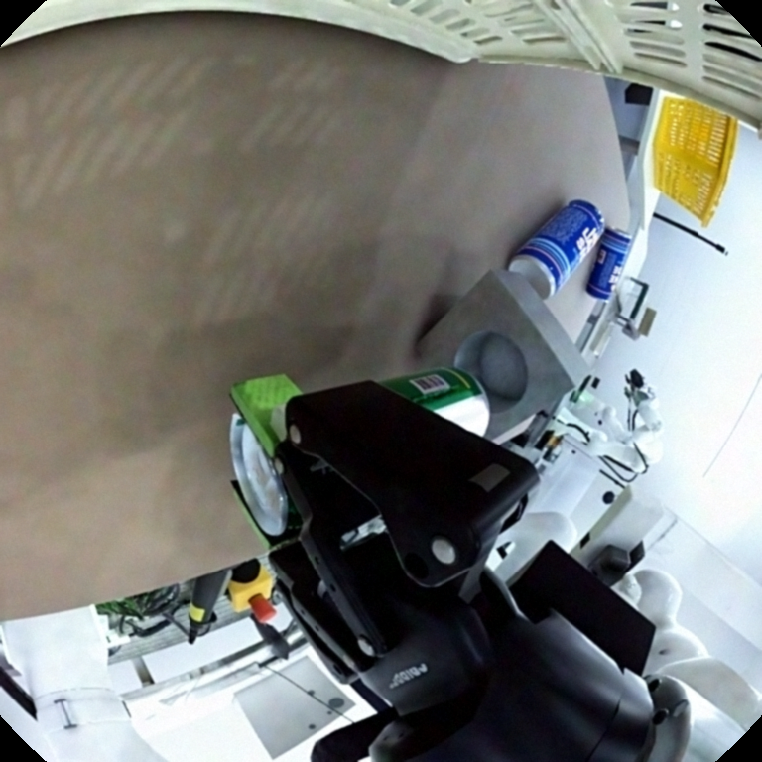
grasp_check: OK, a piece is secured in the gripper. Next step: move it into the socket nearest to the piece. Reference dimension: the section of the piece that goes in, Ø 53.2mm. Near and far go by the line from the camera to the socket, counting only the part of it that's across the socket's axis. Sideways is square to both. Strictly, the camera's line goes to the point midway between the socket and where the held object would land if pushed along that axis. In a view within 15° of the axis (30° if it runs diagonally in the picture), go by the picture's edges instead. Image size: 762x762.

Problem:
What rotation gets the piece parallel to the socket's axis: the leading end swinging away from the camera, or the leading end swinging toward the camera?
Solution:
Away

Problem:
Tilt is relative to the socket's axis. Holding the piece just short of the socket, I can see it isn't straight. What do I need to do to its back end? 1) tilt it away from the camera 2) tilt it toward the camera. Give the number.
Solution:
2

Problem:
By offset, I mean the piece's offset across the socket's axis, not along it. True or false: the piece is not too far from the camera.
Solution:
False

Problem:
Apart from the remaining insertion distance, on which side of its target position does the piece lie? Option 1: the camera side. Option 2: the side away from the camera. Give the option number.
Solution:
2

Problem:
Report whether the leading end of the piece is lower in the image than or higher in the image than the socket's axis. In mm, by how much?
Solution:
Lower, 12.0 mm

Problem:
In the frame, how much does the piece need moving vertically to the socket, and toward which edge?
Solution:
12.0 mm, toward the top edge

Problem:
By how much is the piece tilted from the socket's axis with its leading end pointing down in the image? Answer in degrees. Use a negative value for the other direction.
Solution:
4

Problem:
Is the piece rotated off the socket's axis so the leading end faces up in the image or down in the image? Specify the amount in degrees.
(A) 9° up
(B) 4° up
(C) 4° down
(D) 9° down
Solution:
C

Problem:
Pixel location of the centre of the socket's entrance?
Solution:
(489, 372)

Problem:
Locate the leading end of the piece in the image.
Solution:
(457, 406)

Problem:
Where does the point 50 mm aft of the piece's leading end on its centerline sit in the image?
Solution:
(400, 426)

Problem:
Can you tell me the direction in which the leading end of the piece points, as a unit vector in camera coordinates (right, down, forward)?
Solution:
[0.75, -0.16, 0.64]

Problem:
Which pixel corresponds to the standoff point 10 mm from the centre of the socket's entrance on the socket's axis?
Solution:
(482, 375)

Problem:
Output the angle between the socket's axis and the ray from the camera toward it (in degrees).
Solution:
30°

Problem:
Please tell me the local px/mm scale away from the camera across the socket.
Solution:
1.3

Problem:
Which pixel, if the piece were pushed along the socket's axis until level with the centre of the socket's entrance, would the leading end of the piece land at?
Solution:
(482, 394)
